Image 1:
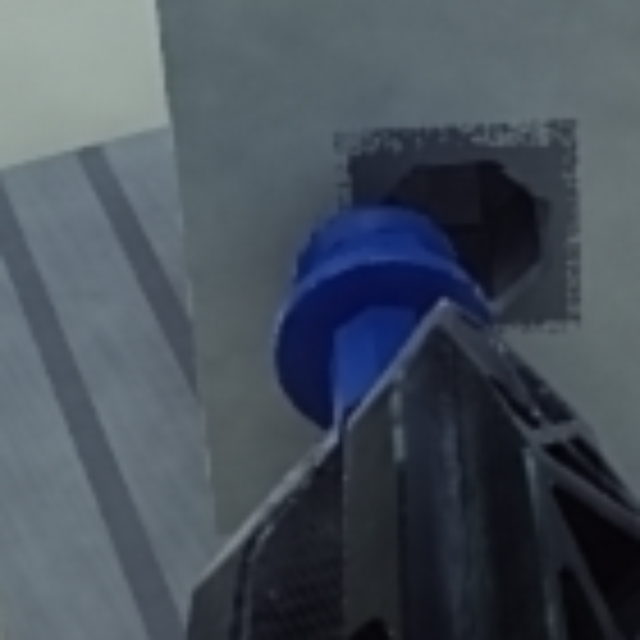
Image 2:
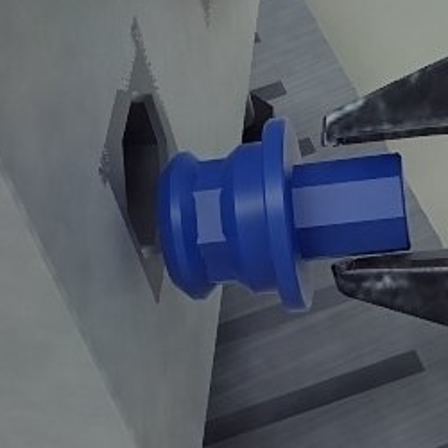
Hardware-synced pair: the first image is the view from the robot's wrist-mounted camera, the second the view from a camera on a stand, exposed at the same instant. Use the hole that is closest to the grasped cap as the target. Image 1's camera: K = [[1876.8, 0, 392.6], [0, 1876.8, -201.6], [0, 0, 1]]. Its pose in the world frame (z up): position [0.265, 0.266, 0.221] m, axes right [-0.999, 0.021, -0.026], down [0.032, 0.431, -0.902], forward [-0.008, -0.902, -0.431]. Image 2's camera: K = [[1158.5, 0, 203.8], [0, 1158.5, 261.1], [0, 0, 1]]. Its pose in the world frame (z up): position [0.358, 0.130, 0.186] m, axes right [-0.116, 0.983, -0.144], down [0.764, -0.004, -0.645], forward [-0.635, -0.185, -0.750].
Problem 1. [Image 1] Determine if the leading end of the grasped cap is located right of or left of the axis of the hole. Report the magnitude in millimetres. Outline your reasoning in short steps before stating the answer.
Leading end at (374, 264), hole at (460, 237)
Gap along the axis ≈ 4.9 mm
Pushed straight in, it lands at (373, 238)
Its miss has a component of 87.1 px left
Scale that way ≈ 8.81 px/mm
Offset = 87.1 / 8.81 = 9.9 mm
Answer: left, 9.9 mm
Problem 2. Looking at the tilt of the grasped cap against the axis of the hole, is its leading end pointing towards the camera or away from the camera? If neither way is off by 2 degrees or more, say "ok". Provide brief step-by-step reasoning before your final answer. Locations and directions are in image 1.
Leading end at (374, 264)
10 mm back along its center line: (381, 319)
If it were straight, that would be at (375, 321)
The difference has a component of 1.0 px towards the camera
At about 7.76 px/mm, that's 1.0 / 7.76 = 0.1 mm
Its tail end leans asin(0.1 / 10) = 1° that way, so its leading end points away from the camera
Answer: ok
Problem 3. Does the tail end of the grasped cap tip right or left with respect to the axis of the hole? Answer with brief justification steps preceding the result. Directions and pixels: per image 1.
Leading end at (374, 264)
10 mm back along its center line: (381, 319)
If it were straight, that would be at (375, 321)
The difference has a component of 6.2 px right
At about 9.43 px/mm, that's 6.2 / 9.43 = 0.7 mm
Its tail end leans asin(0.7 / 10) = 4° that way, so its leading end points left
Answer: right
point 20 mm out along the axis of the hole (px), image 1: (471, 351)
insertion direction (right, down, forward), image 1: [-0.02, -0.37, 0.93]
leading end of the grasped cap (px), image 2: (172, 228)
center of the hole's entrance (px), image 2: (146, 173)
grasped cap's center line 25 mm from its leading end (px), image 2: (380, 204)
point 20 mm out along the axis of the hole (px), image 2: (301, 163)
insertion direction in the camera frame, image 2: [-0.97, 0.04, 0.23]
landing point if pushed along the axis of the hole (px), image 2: (133, 230)
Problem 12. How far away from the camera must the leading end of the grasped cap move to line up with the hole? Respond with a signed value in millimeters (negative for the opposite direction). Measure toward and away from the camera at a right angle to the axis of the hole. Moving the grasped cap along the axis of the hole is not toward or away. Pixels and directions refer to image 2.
7.0
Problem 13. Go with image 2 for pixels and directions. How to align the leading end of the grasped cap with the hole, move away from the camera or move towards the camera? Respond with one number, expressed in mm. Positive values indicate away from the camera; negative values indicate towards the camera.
7.0
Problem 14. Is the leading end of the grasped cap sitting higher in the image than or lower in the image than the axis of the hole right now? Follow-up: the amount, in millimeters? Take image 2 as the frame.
lower, 6.9 mm
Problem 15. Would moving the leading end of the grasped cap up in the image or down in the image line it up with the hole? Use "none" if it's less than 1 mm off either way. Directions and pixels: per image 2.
up
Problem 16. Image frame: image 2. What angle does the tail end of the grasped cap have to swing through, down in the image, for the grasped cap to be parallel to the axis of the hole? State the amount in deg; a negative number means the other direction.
3
